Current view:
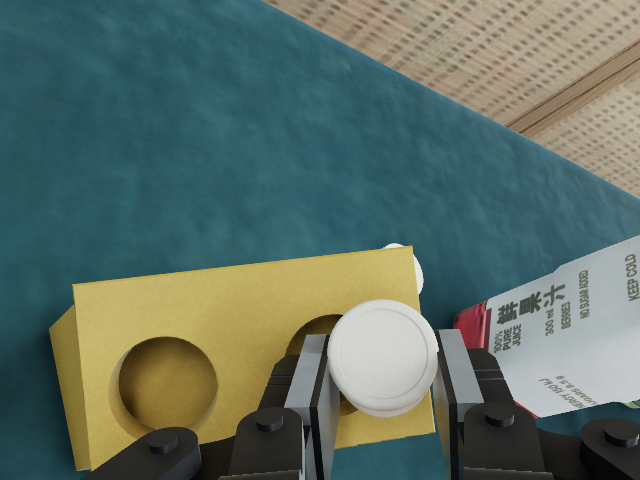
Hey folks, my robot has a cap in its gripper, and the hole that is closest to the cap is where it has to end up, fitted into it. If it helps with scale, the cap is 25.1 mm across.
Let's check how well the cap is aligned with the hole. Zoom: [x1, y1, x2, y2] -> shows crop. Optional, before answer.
[180, 180, 480, 480]
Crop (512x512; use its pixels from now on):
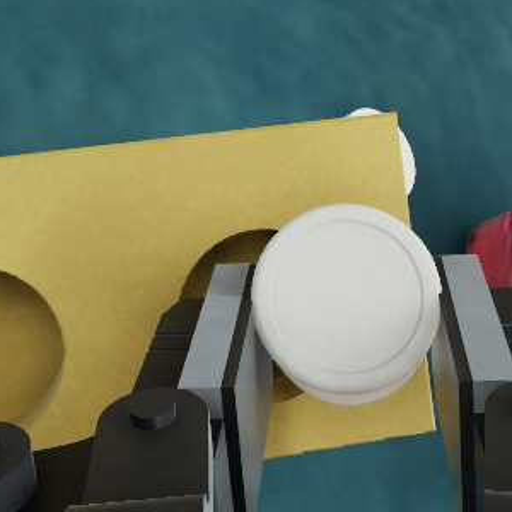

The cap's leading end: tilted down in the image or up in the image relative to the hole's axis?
Down

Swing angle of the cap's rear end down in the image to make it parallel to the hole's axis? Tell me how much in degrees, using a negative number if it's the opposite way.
16

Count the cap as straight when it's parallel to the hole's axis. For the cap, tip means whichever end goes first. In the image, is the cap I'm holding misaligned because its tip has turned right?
Yes

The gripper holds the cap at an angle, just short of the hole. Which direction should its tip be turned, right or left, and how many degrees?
Left, 15 degrees

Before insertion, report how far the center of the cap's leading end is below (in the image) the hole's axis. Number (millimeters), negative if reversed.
-0.3

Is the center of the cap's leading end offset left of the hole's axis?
No
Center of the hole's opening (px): (263, 316)
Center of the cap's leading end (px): (347, 321)
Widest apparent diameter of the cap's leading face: 166 px
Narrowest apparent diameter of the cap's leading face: 161 px
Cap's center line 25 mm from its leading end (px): (345, 296)
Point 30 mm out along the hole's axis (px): (304, 348)
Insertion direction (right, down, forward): [-0.16, 0.06, 0.99]
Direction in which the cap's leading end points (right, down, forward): [0.11, 0.33, 0.94]
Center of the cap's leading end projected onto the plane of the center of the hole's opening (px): (332, 312)
